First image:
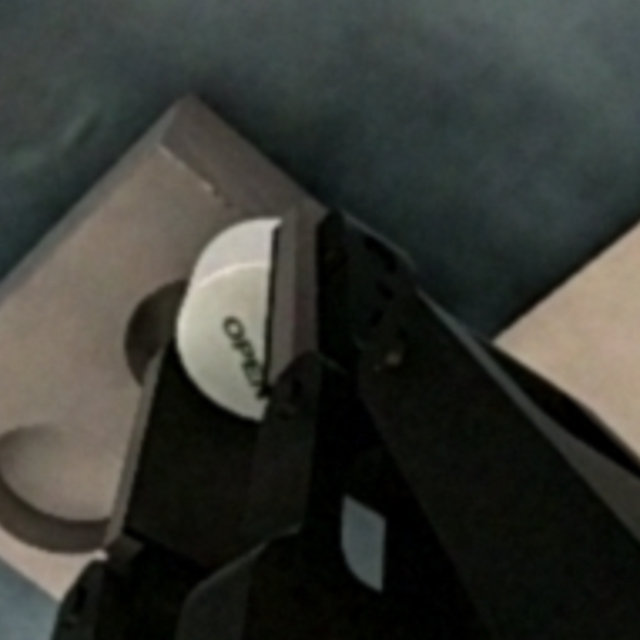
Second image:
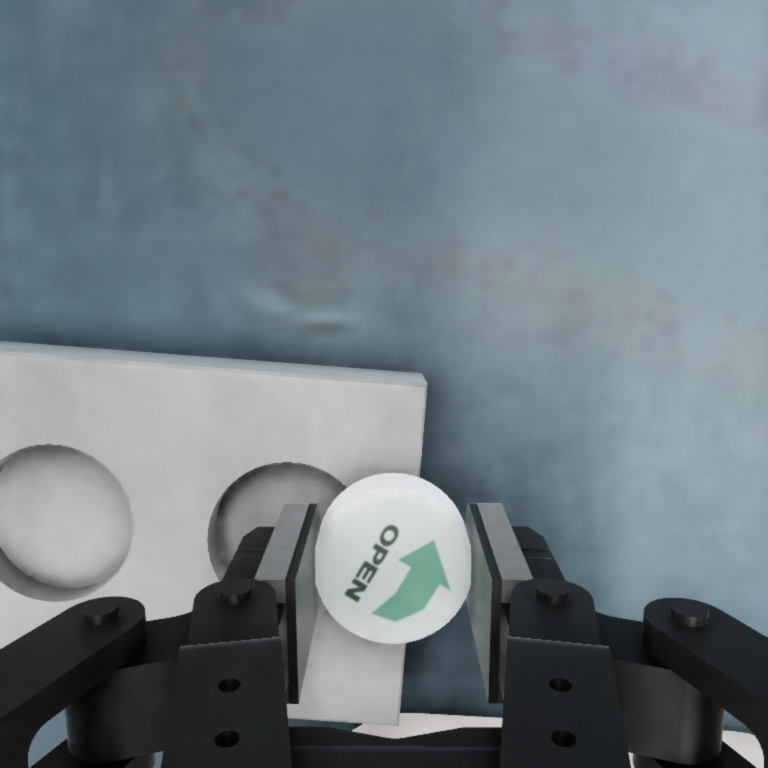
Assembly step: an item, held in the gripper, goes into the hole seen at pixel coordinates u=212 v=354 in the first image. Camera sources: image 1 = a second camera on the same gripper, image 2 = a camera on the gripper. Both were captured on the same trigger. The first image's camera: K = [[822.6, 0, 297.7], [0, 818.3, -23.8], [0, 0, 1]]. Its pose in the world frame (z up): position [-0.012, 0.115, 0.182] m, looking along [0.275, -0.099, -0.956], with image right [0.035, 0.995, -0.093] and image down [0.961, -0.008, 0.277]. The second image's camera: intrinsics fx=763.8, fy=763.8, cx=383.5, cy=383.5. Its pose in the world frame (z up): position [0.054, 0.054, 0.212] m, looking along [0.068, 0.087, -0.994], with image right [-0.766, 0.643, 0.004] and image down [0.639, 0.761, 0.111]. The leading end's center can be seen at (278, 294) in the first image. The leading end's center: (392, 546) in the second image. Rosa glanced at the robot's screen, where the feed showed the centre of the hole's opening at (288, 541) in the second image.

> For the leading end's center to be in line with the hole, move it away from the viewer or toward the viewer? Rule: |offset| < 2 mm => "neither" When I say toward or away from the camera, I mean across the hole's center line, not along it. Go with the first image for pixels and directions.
away
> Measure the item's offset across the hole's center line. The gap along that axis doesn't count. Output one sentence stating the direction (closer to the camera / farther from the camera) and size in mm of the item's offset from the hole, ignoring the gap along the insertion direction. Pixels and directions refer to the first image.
The item is 20.7 mm closer to the camera.
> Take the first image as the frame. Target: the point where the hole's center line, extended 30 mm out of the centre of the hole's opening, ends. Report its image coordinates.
(176, 486)
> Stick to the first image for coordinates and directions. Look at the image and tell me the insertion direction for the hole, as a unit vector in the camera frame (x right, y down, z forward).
[0.09, -0.28, 0.96]
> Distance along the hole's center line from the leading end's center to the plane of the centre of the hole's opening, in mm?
4.7 mm
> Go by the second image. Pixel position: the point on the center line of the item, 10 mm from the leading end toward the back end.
(393, 561)
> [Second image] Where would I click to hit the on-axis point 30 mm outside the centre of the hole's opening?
(267, 593)
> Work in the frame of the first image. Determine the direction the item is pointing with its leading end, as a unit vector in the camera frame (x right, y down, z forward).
[0.11, -0.27, 0.96]
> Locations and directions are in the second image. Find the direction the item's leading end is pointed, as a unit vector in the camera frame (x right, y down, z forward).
[0.01, -0.09, 1.00]
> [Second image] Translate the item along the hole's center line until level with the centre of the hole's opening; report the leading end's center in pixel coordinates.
(392, 539)
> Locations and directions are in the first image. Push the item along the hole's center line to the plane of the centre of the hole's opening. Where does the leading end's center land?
(281, 278)
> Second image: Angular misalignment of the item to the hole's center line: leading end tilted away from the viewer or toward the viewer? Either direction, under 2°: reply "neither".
neither
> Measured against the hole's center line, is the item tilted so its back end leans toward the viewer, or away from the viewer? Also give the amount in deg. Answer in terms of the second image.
1.1° toward
